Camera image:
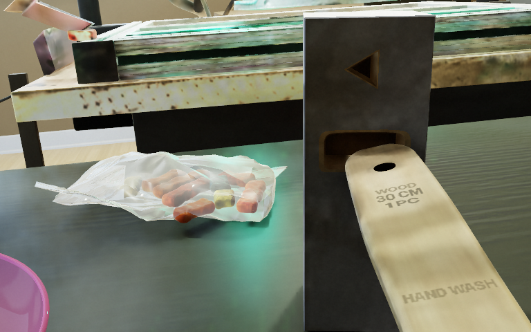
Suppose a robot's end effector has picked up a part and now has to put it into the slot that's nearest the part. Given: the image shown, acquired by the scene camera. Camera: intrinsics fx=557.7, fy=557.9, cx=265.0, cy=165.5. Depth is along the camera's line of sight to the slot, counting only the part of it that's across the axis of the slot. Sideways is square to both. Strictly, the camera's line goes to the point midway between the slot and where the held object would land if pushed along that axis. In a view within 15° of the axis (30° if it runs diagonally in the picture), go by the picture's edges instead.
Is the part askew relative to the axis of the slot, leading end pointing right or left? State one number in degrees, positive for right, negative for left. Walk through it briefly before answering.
Leading end at [375, 156]
50 mm back along its center line: [405, 214]
If it were straight, that would be at [402, 215]
The difference has a component of 3.5 px right
At about 4.19 px/mm, that's 3.5 / 4.19 = 0.8 mm
Its rear end leans asin(0.8 / 50) = 1° that way, so its leading end points left
Answer: -1
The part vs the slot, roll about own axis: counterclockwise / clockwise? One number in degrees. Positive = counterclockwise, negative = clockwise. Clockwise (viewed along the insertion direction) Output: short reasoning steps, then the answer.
Across its leading end, its midline runs from [358, 160] to [392, 152]
Matched to the slot, that would run from [358, 156] to [392, 156]
So it's rolled about 13° counterclockwise
Answer: 13
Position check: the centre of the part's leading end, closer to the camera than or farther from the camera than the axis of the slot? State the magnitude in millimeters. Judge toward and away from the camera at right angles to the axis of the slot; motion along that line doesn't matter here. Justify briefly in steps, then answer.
Leading end at [375, 156], slot at [364, 151]
Gap along the axis ≈ 5.1 mm
Pushed straight in, it lands at [373, 152]
Its miss has a component of 4.6 px farther from the camera
Scale that way ≈ 2.83 px/mm
Offset = 4.6 / 2.83 = 1.6 mm
Answer: 1.6 mm farther
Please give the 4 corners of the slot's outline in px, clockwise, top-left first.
[324, 132], [405, 132], [403, 169], [323, 169]
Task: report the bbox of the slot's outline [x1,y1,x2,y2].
[323, 132, 405, 169]
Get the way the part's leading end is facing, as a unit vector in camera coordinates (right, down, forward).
[0.04, -0.30, 0.95]
